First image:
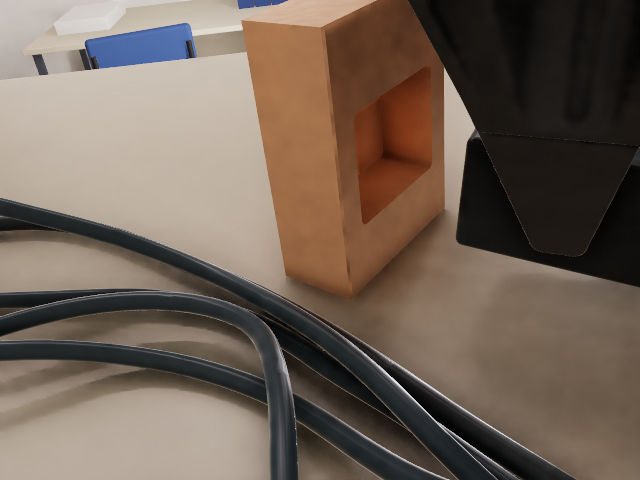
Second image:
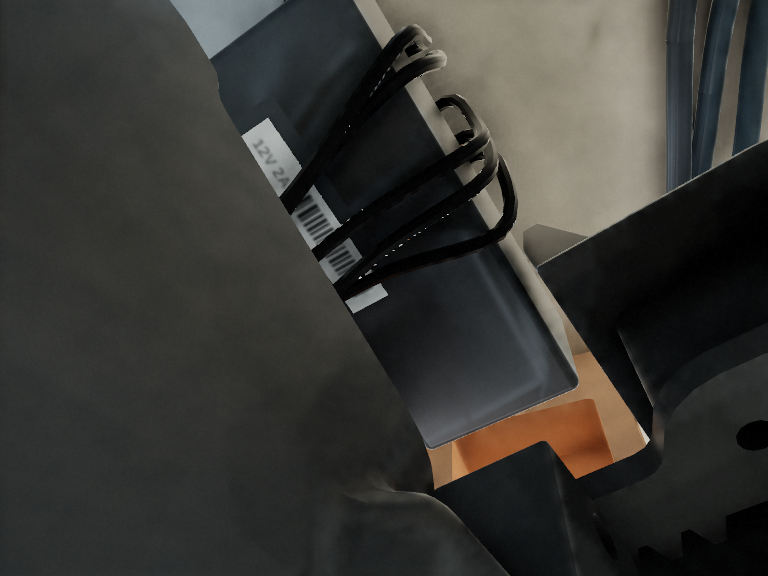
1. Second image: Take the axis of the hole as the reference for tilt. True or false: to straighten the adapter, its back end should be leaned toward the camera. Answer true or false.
true
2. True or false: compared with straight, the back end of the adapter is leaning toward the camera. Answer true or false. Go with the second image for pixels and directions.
false
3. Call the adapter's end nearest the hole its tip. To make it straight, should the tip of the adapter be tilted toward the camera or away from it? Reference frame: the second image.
The tip should be tilted 7° away from the camera.
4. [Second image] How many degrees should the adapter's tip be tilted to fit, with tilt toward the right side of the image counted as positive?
-10°
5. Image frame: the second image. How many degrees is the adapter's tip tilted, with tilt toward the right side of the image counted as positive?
10°
